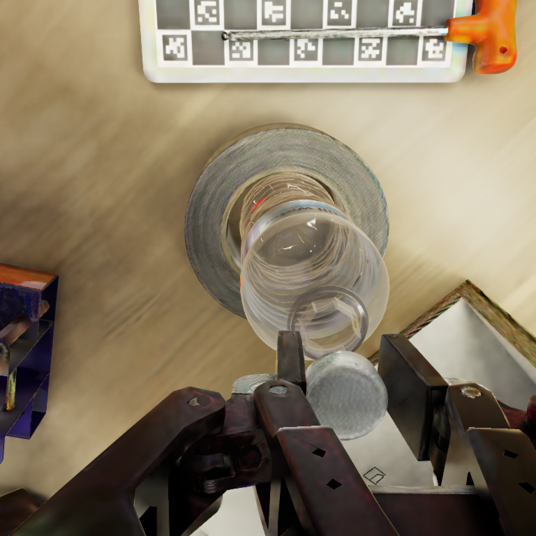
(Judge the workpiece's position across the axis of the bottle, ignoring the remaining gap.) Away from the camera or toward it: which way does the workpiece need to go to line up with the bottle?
toward
